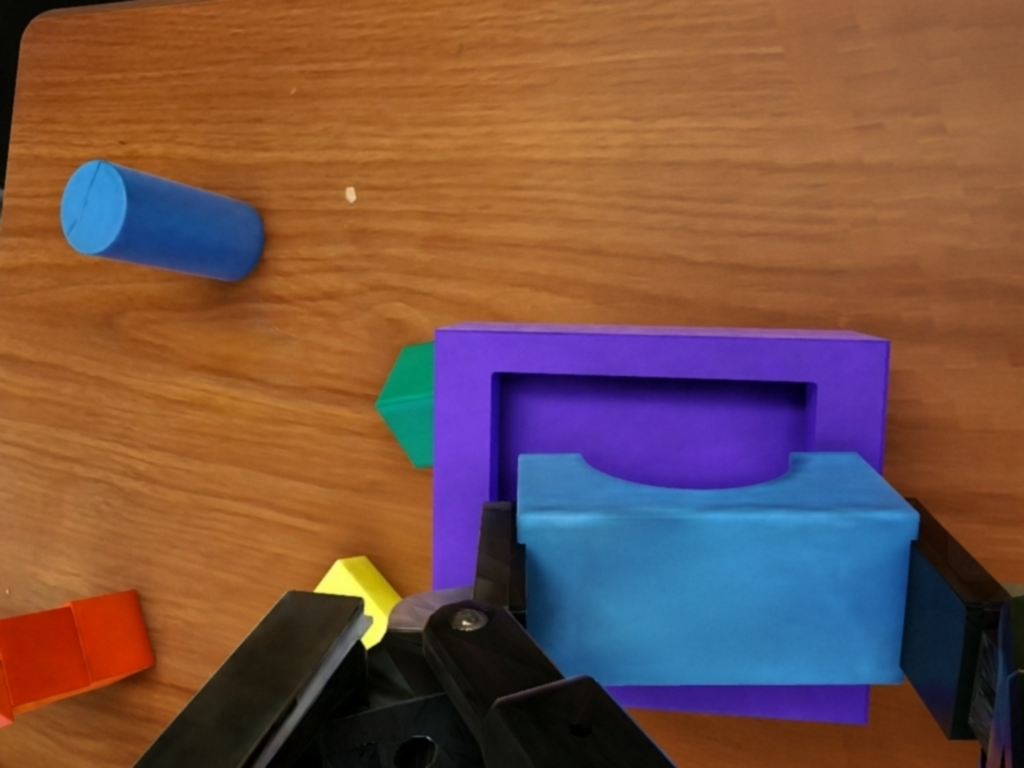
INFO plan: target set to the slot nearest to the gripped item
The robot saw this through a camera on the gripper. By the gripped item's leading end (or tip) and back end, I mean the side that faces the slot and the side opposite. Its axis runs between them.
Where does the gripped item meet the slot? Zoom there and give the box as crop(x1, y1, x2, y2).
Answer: crop(394, 138, 1024, 768)
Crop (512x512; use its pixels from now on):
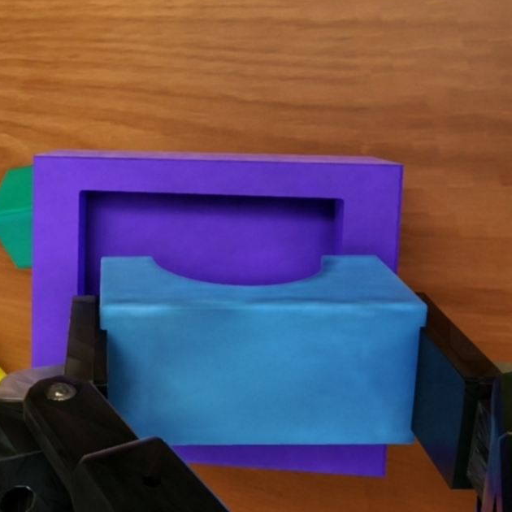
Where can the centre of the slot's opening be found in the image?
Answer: [206, 257]
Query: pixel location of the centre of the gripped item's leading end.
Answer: [236, 316]
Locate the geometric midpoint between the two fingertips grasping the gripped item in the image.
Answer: [240, 326]
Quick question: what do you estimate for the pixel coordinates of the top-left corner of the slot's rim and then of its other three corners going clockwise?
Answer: [78, 189], [344, 197], [337, 327], [77, 314]
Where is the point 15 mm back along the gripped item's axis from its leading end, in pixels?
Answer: [247, 344]
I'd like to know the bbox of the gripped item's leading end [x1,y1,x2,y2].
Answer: [100, 253, 376, 376]
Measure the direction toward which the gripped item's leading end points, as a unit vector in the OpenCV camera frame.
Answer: [0.01, -0.25, 0.97]
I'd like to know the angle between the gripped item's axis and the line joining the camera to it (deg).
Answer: 25
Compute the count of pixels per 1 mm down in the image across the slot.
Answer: 4.2
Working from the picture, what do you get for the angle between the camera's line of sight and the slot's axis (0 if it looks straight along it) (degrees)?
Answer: 10
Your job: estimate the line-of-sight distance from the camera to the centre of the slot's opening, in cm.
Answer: 19.0 cm
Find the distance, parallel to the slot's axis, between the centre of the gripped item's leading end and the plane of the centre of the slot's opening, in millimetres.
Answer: Can't tell exactly from nearly end-on: roughly 1 to 21 mm. A look from the side would help.
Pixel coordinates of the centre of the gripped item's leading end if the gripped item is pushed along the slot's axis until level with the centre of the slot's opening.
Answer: [234, 304]
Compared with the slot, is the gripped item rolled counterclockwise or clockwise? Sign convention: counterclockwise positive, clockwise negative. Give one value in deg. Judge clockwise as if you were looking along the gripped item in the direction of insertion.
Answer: 1
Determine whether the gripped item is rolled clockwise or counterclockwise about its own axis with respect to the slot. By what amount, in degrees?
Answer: 1° counterclockwise
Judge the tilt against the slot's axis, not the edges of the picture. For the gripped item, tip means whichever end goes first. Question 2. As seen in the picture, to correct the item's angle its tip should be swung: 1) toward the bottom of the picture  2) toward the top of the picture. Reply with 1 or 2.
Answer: 1
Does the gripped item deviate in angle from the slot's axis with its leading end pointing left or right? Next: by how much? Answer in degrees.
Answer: 7° left
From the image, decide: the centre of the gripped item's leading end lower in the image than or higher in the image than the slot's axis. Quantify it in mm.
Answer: 11.1 mm lower
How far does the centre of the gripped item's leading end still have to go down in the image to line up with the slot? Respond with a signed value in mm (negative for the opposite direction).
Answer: -11.1
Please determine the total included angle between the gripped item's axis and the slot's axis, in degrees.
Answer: 11
